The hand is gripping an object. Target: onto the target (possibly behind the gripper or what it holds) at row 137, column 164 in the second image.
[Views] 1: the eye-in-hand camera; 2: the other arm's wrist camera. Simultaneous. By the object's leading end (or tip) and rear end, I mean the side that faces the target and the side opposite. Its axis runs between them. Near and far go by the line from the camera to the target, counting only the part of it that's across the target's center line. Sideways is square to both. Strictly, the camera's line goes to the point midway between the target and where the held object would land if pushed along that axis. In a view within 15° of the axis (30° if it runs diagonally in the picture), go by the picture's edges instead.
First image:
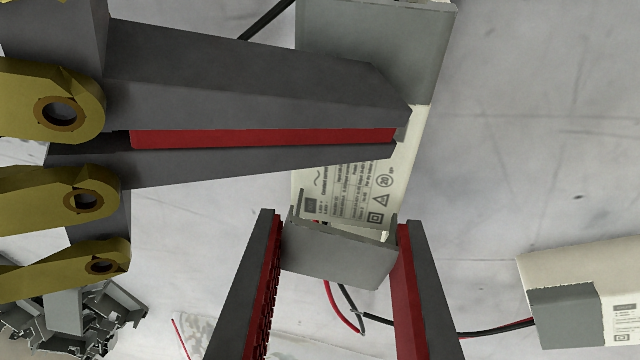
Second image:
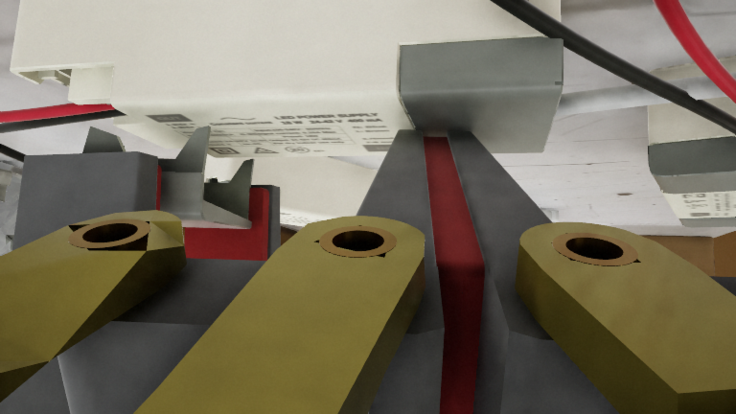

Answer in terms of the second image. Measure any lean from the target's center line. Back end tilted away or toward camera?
away
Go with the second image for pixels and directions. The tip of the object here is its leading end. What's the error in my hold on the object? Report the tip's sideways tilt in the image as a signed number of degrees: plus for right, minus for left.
-2°
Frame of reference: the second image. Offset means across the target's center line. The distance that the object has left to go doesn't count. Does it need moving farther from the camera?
Yes.
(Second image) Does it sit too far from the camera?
No.
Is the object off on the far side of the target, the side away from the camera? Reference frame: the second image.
No
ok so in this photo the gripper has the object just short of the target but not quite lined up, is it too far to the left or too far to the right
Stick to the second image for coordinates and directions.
too far to the right
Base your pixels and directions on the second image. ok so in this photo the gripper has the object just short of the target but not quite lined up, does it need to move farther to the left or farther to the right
farther to the left
